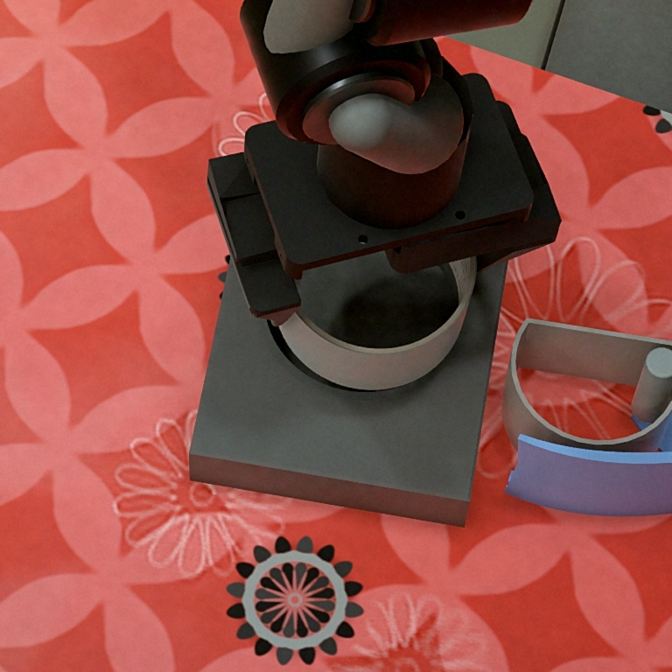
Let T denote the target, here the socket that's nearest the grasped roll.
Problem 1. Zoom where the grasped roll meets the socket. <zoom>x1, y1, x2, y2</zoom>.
<zoom>120, 180, 520, 580</zoom>
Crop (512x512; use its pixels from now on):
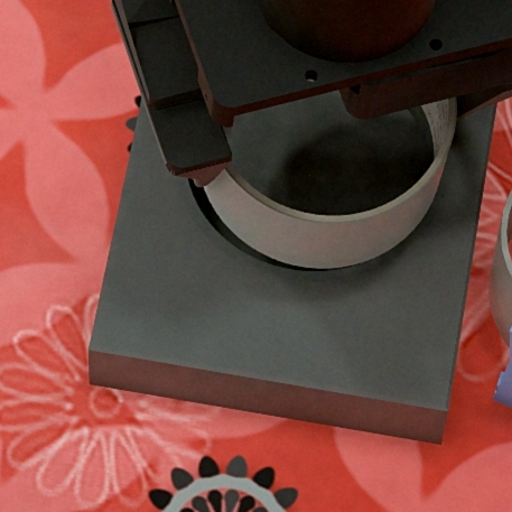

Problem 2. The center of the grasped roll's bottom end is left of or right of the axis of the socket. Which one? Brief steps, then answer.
Lower end at [319, 151], socket at [311, 156]
Gap along the axis ≈ 15.8 mm
Pushed straight in, it lands at [317, 172]
Its miss has a component of 7.7 px right
Scale that way ≈ 2.93 px/mm
Offset = 7.7 / 2.93 = 2.6 mm
So: Right

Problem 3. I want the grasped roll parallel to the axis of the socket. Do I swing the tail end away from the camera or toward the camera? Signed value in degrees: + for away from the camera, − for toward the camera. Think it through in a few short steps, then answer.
Lower end at [319, 151]
30 mm back along its center line: [326, 120]
If it were straight, that would be at [324, 110]
The difference has a component of 8.9 px toward the camera
At about 2.7 px/mm, that's 8.9 / 2.7 = 3.3 mm
Its tail end leans asin(3.3 / 30) = 6° that way, so its lower end points away from the camera
So: 6

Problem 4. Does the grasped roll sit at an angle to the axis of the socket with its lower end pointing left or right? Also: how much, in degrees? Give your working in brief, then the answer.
Lower end at [319, 151]
30 mm back along its center line: [326, 120]
If it were straight, that would be at [324, 110]
The difference has a component of 3.2 px right
At about 3.05 px/mm, that's 3.2 / 3.05 = 1.0 mm
Its tail end leans asin(1.0 / 30) = 2° that way, so its lower end points left
So: Left, 2°

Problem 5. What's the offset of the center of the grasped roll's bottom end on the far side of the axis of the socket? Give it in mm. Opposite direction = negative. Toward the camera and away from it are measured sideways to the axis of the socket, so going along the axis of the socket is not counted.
-6.0
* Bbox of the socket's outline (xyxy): [185, 45, 437, 271]
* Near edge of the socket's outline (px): [299, 270]
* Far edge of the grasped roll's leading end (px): [332, 39]
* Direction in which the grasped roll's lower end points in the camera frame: [-0.06, 0.34, 0.94]
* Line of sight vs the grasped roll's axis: 21°
